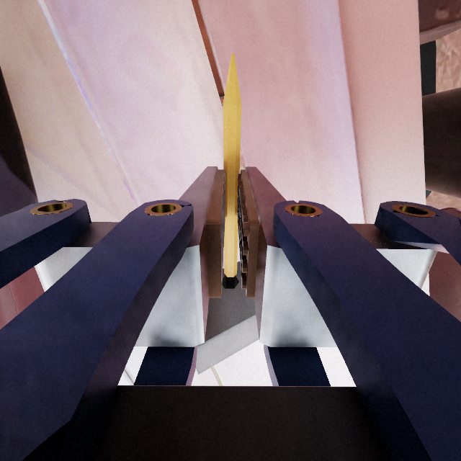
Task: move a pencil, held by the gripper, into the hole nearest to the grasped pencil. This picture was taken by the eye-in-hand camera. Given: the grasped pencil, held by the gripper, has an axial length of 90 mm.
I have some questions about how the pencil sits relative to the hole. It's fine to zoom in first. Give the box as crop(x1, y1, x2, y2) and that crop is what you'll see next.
crop(180, 220, 280, 320)
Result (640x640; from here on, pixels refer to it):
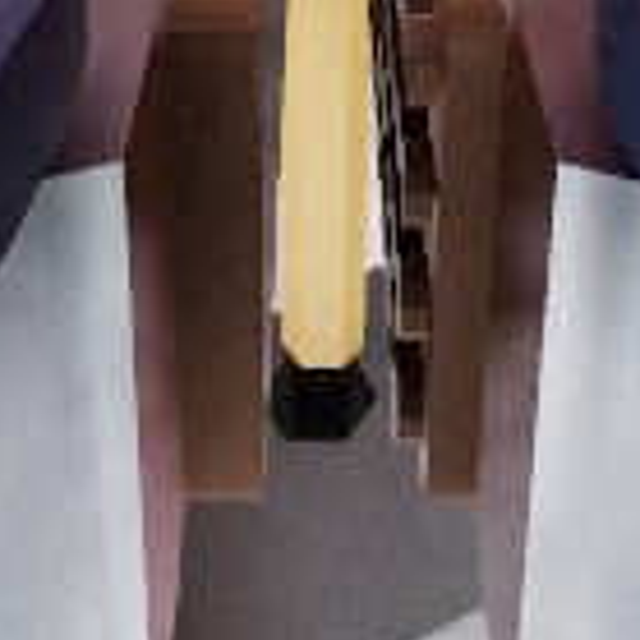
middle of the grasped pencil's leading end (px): (323, 343)
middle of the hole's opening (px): (318, 395)
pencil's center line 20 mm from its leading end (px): (325, 129)
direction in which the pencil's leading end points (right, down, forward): [-0.01, 0.86, 0.51]
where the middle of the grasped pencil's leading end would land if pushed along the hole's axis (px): (323, 394)

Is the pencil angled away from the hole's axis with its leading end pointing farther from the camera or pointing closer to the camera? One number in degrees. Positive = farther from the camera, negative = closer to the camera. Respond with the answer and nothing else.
-16

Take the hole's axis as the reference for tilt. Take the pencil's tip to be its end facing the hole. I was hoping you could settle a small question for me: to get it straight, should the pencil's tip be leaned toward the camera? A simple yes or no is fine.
No

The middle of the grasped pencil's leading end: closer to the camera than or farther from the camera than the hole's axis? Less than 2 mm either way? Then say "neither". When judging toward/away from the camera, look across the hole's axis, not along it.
neither

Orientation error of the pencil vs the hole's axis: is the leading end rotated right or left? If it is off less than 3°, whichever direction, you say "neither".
neither
